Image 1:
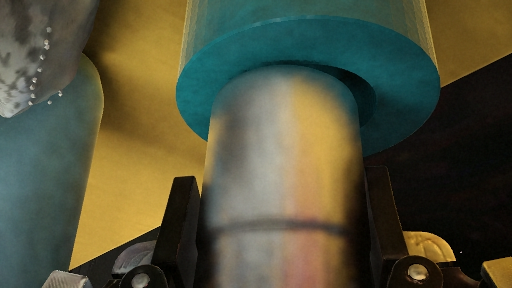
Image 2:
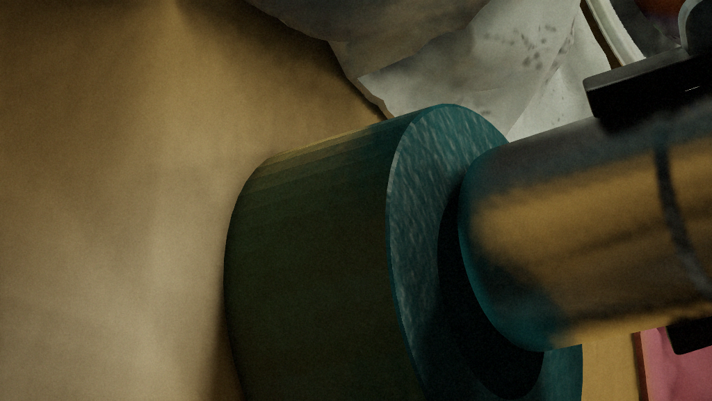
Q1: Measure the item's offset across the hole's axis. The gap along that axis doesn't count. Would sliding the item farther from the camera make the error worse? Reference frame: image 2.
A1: Yes
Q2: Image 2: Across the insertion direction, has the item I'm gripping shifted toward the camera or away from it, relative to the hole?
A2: It has shifted away from the camera.
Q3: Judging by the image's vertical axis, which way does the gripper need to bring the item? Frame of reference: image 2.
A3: Down
